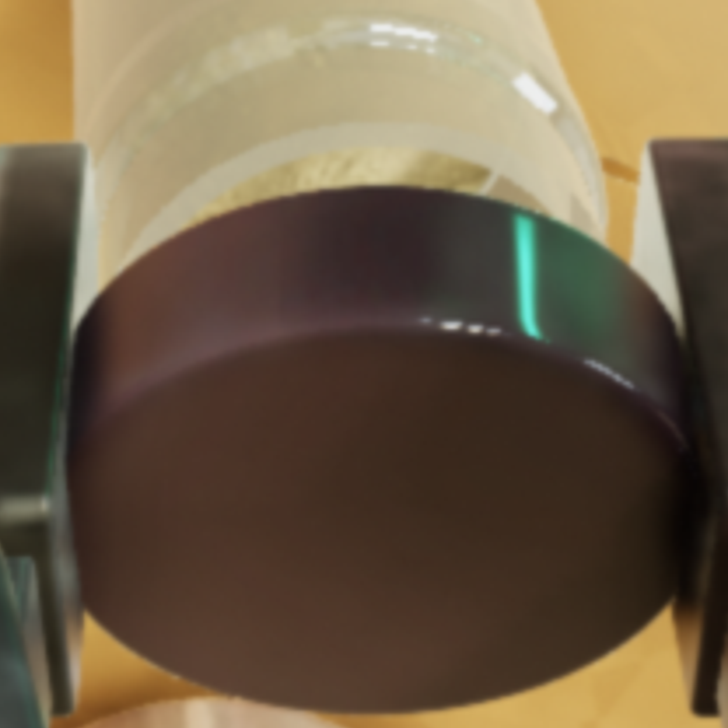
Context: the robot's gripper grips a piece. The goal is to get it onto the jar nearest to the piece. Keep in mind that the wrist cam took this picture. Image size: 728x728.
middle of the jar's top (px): (362, 343)
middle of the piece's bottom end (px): (372, 402)
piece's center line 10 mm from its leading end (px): (376, 518)
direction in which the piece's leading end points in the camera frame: [0.00, -0.69, 0.72]
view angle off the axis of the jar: 38.6 deg
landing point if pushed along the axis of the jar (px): (360, 342)

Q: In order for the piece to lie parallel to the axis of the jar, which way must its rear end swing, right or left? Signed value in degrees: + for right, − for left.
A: 7.0

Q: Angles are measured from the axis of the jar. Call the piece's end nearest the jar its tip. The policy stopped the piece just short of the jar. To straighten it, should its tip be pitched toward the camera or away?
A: Its tip should be pitched away from the camera.

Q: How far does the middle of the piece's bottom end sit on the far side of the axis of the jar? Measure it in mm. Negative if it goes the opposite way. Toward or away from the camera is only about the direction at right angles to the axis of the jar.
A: 0
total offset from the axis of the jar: 0 mm
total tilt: 12.5 deg
